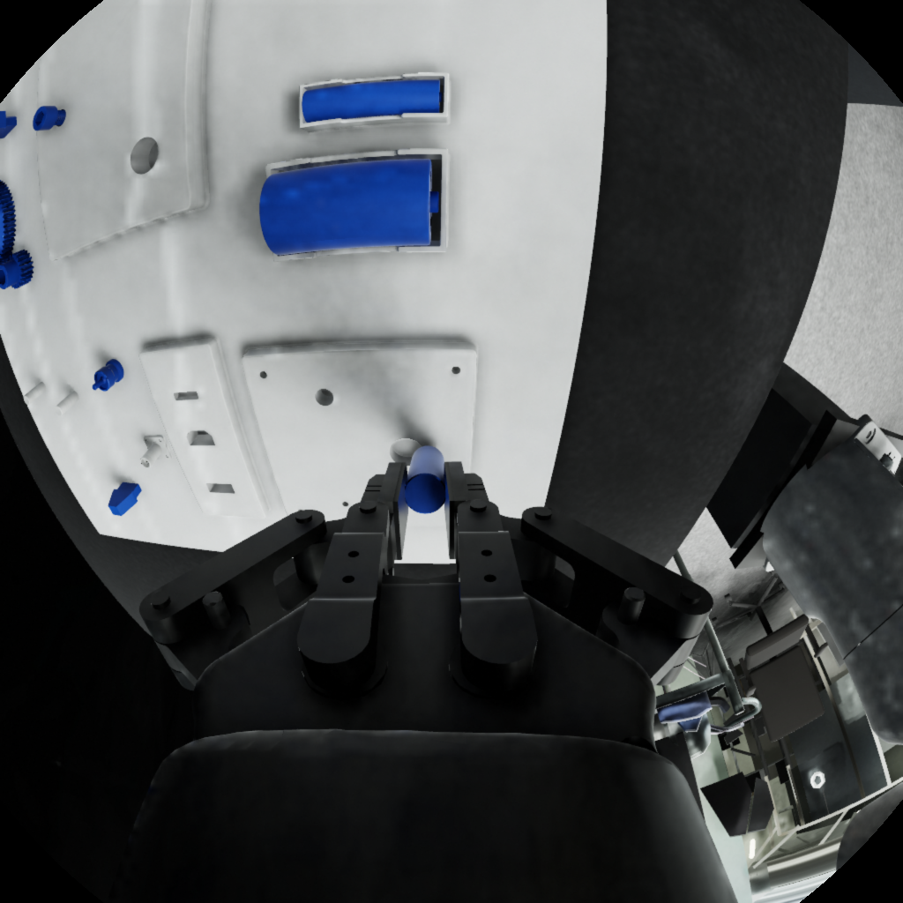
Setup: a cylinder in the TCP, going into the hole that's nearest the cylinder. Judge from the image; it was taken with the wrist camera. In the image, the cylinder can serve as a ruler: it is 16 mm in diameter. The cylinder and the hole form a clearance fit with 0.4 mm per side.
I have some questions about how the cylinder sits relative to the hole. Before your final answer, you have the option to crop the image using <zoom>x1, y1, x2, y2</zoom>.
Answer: <zoom>340, 400, 520, 580</zoom>
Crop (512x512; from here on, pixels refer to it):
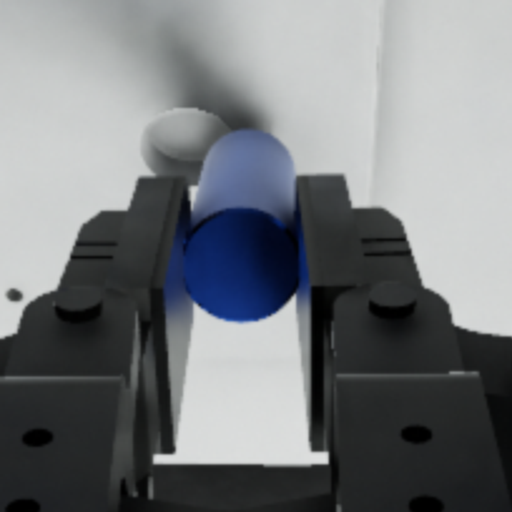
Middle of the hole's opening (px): [187, 148]
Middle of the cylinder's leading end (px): [249, 174]
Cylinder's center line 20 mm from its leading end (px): [246, 206]
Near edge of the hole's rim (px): [190, 108]
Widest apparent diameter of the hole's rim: 97 px
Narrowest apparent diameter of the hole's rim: 77 px
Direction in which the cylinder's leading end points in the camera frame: [-0.04, -0.22, 0.97]
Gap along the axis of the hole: 6.5 mm
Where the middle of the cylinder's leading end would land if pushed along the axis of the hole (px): [249, 151]
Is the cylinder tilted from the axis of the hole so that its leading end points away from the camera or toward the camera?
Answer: Away
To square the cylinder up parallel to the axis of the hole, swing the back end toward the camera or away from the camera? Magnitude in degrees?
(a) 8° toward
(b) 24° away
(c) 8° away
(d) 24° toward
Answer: b
